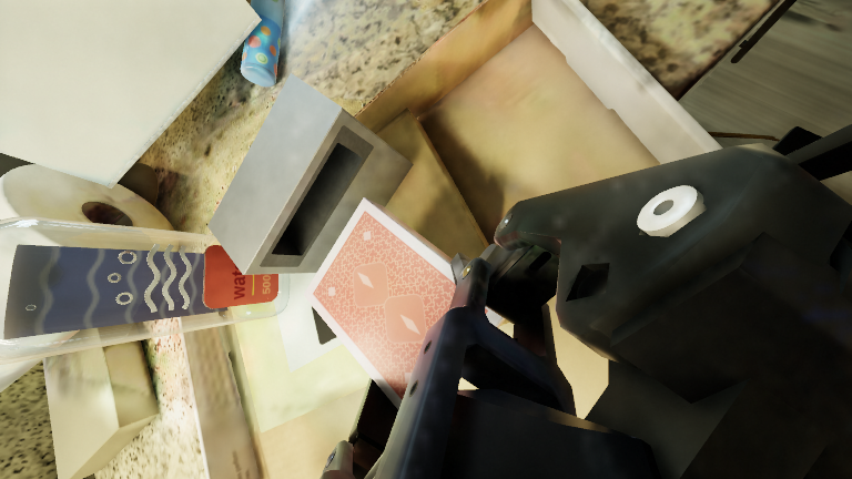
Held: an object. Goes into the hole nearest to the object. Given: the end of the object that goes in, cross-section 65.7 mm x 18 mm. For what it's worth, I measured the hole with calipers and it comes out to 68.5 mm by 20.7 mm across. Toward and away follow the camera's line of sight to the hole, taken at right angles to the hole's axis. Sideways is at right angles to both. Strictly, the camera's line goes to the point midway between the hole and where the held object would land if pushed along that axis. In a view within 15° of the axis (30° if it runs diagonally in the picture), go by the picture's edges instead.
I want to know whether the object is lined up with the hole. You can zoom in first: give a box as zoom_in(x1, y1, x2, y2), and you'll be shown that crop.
zoom_in(130, 40, 460, 370)
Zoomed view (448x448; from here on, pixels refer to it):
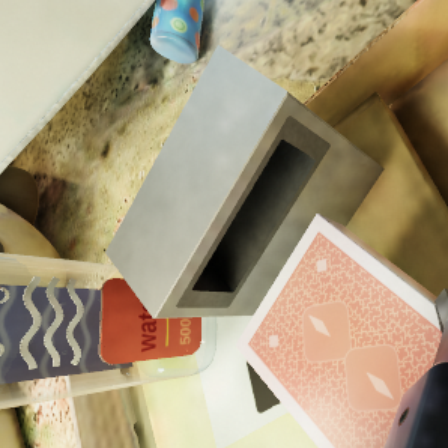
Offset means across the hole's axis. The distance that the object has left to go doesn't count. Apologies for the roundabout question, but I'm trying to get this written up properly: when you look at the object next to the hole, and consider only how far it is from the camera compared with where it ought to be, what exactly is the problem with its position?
It's too far from the camera
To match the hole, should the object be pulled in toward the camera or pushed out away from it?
Pulled in
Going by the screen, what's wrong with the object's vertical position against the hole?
It's low
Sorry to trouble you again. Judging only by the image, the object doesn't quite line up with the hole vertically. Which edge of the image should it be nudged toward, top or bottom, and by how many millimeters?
Top, 7.8 mm
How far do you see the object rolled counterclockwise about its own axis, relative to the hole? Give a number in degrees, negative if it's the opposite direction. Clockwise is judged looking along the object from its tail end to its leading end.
-2
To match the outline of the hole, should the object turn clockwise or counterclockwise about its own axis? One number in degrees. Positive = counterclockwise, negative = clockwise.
2
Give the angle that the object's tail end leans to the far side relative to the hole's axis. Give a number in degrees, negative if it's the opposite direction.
-4
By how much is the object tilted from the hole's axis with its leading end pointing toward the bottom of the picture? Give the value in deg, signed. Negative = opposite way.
1
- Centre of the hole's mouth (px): [255, 223]
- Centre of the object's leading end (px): [289, 283]
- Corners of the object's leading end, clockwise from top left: [316, 212], [342, 224], [265, 344], [232, 345]
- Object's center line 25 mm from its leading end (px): [326, 318]
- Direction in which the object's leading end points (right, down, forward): [-0.72, -0.55, 0.43]
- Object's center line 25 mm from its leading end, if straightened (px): [326, 320]
